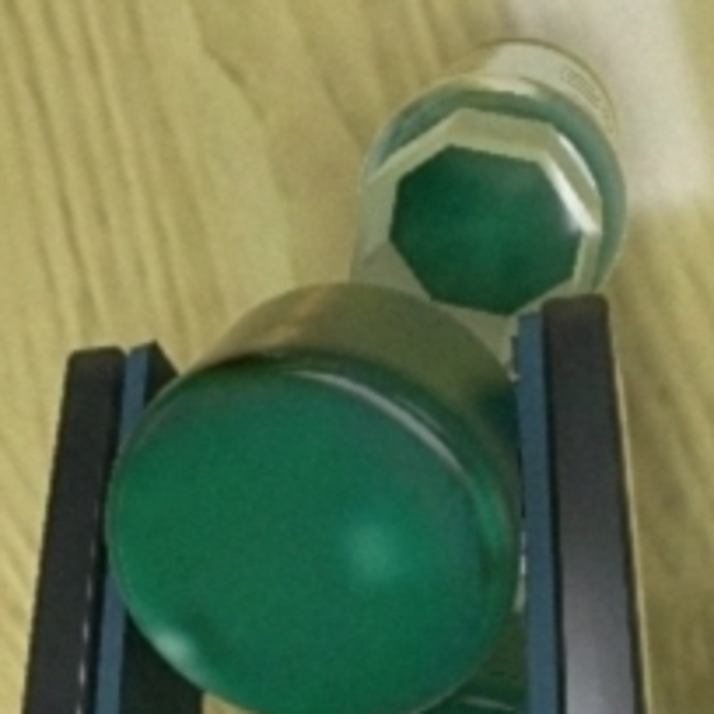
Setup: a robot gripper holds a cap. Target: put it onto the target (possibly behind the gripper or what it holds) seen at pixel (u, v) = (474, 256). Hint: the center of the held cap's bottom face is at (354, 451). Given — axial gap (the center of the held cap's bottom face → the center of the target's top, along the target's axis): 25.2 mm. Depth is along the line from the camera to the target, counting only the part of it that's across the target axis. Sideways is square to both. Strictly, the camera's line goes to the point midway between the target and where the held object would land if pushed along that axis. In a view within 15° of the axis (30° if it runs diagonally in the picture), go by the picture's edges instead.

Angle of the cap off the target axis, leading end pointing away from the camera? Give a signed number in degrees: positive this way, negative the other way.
0
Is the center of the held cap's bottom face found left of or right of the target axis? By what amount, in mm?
3.4 mm left
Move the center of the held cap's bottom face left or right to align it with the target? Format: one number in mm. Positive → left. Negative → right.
-3.4
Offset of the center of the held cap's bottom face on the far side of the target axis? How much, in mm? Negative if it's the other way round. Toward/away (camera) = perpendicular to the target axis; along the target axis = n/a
15.9
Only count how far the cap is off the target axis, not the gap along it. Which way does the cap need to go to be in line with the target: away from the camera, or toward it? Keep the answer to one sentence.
It needs to go toward the camera.
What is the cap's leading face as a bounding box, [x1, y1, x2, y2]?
[185, 281, 531, 605]
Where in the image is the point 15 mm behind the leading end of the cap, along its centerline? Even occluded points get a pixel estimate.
(322, 518)
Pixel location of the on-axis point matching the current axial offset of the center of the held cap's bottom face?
(449, 322)
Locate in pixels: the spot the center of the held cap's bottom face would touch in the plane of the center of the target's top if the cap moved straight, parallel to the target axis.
(394, 367)
